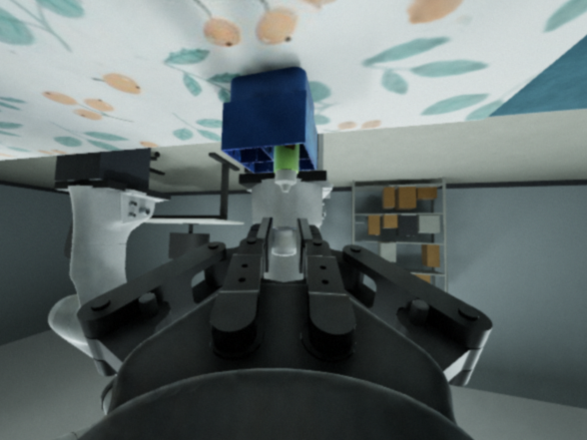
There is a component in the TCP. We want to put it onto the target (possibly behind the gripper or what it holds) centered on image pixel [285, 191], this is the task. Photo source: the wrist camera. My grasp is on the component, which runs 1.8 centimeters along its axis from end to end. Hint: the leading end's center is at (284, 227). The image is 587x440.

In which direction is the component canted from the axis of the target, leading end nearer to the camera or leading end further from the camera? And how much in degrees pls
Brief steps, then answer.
If it were straight, the component would be seen about 89° from end-on
It's seen about 98° from end-on
Its tail end leans 98 - 89 = 9° further from the camera, so its leading end points nearer to the camera
Answer: nearer, 9°
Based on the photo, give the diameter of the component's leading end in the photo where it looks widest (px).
25 px
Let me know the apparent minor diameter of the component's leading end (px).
3 px
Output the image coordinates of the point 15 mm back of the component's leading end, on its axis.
(283, 248)
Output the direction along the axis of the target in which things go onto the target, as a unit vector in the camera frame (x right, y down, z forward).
[0.02, -1.00, 0.07]
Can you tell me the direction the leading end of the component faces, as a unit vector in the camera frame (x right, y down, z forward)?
[0.02, -1.00, -0.09]
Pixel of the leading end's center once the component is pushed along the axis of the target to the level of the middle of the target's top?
(285, 192)
